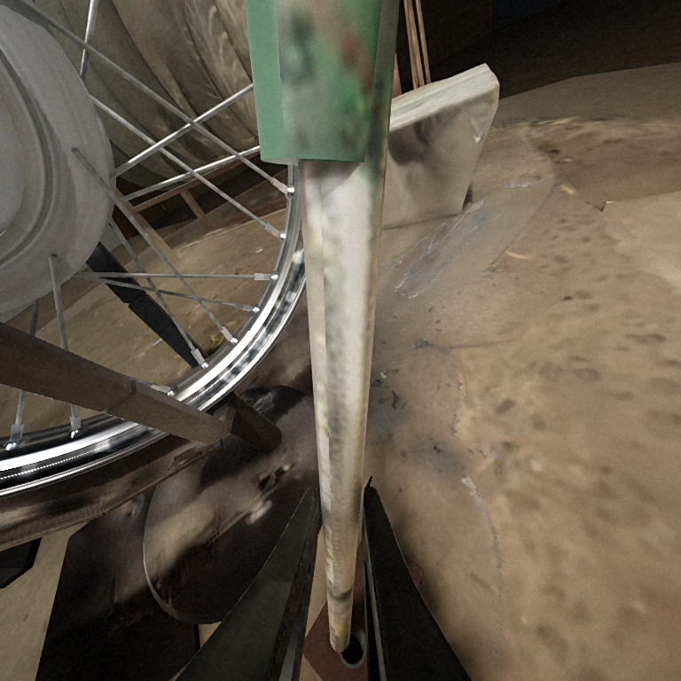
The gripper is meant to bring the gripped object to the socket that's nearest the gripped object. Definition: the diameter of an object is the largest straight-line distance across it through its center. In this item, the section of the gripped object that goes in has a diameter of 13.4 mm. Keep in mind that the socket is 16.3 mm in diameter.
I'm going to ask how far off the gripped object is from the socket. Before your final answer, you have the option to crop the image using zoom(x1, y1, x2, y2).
zoom(280, 581, 380, 681)
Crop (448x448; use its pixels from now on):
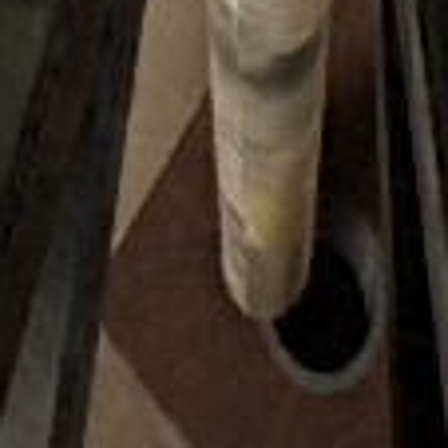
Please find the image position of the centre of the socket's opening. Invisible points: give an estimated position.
(321, 286)
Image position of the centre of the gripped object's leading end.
(266, 251)
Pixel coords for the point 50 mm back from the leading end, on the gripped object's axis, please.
(269, 149)
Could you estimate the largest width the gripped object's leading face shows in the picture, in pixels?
132 px
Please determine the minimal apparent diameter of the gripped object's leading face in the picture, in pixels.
87 px
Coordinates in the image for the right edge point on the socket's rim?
(376, 286)
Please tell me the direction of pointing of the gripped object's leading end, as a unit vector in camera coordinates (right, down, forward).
[-0.01, 0.86, 0.51]
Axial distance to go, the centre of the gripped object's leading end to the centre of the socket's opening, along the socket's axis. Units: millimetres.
Hard to tell from nearly end-on: roughly 0 to 9 mm. A side view would help.
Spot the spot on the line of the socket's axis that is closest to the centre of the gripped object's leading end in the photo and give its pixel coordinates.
(321, 284)
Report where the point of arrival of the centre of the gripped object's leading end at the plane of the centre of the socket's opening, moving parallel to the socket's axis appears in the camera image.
(266, 253)
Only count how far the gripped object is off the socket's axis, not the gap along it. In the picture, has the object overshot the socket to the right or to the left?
It has overshot to the left.
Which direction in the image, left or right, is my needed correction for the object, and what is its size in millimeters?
Right, 8.3 mm
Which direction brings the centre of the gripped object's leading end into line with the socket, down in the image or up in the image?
Down
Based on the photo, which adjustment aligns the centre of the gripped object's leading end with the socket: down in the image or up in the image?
Down
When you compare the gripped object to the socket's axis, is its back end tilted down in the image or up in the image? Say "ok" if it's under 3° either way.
ok
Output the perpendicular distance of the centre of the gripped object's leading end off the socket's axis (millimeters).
8.9 mm
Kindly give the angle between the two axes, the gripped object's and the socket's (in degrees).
1°
